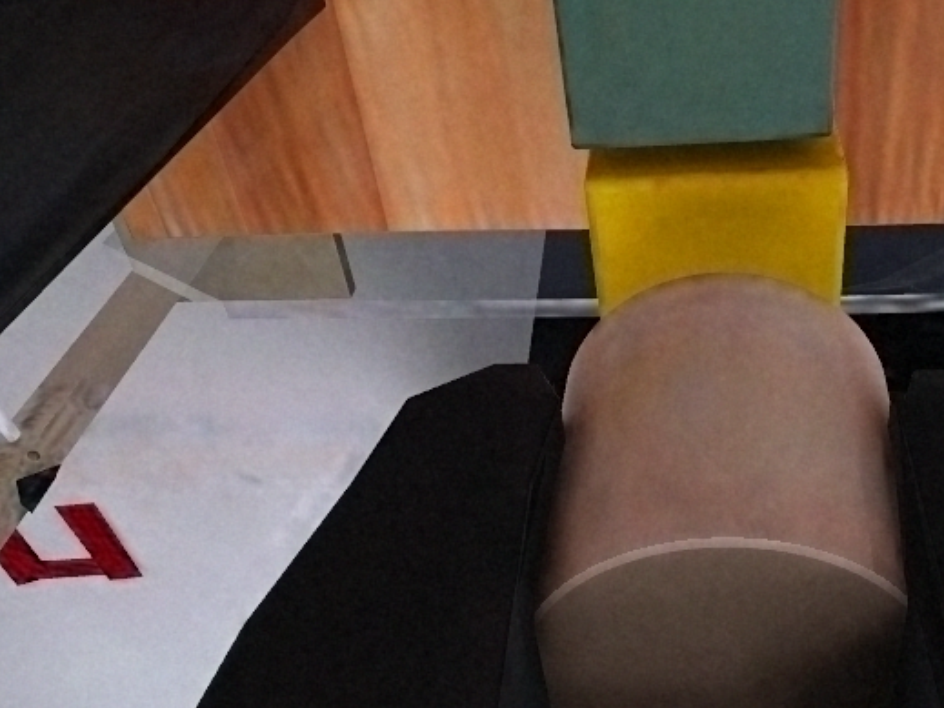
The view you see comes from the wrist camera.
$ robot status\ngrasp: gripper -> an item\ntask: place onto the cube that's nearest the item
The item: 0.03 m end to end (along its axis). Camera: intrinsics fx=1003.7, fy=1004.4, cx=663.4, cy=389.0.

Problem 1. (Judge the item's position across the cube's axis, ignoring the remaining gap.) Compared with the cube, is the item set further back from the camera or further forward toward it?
Further forward
